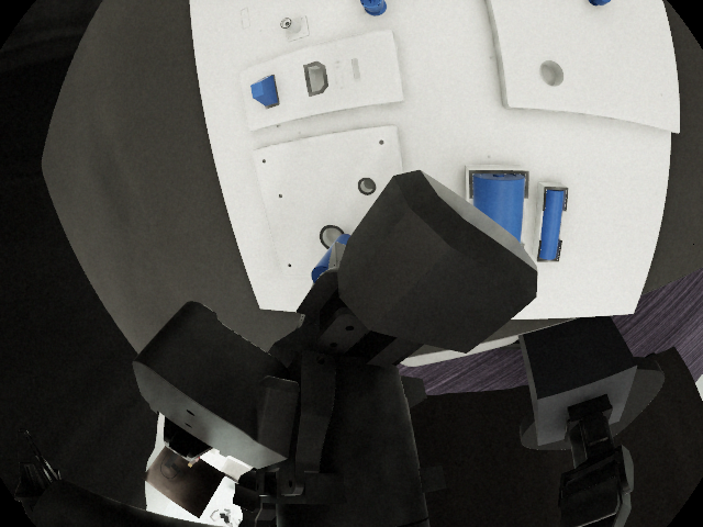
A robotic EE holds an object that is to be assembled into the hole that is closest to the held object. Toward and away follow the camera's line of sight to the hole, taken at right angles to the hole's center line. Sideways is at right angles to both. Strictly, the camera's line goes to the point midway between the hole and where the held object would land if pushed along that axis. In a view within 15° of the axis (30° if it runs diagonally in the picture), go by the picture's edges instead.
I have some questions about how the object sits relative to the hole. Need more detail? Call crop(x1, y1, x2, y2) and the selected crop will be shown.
crop(280, 190, 390, 300)
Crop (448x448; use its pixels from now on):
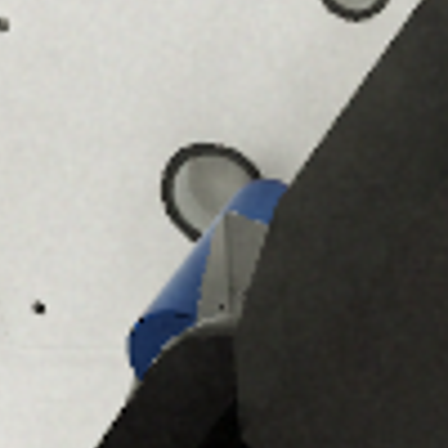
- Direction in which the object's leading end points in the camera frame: [0.27, -0.47, 0.84]
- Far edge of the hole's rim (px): (192, 229)
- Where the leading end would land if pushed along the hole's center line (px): (276, 211)
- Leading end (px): (271, 218)
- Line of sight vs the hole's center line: 31 degrees
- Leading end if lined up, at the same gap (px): (210, 204)
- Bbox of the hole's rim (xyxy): [172, 155, 259, 239]
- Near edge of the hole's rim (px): (240, 165)
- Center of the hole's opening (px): (215, 198)
